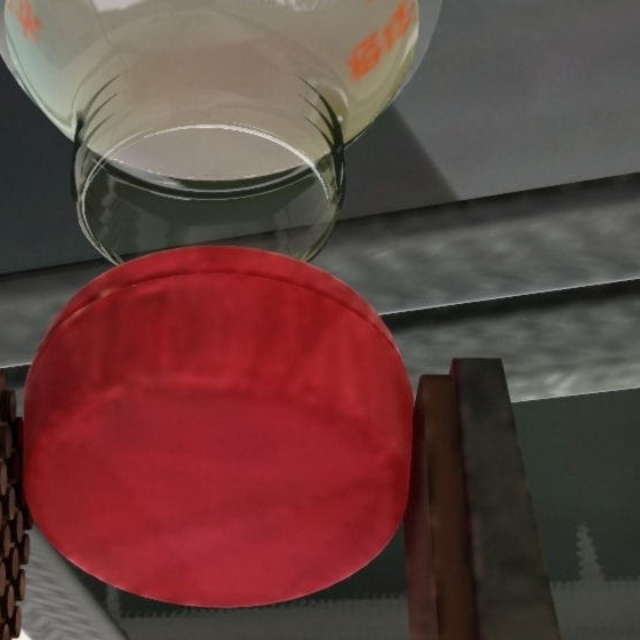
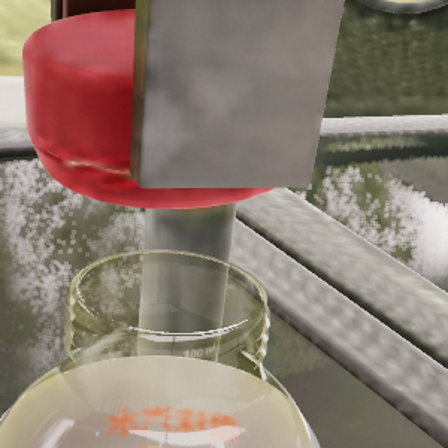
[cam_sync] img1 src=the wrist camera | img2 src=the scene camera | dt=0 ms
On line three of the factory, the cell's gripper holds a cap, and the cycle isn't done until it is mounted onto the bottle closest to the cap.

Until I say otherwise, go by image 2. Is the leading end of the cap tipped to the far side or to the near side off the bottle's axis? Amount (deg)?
4° to the far side

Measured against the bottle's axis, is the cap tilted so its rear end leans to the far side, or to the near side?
near side

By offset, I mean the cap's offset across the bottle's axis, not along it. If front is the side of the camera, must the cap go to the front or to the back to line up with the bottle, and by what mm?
To the front, 1.6 mm.

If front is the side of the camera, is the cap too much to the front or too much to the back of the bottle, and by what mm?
Too much to the back, 1.6 mm.

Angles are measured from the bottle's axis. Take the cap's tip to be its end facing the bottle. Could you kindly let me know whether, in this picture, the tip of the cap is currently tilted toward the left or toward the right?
The tip is tilted toward the right.

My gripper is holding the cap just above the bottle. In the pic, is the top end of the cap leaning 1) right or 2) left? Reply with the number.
2
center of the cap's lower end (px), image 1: (219, 372)
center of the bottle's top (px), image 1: (207, 214)
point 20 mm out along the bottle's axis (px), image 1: (204, 359)
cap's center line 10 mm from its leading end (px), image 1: (216, 445)
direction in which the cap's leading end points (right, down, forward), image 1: [0.04, -0.75, 0.66]
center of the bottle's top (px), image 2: (172, 289)
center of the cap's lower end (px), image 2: (180, 158)
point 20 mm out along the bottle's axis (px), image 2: (180, 171)
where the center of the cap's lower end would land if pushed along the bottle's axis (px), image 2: (171, 284)
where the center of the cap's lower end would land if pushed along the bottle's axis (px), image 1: (221, 215)
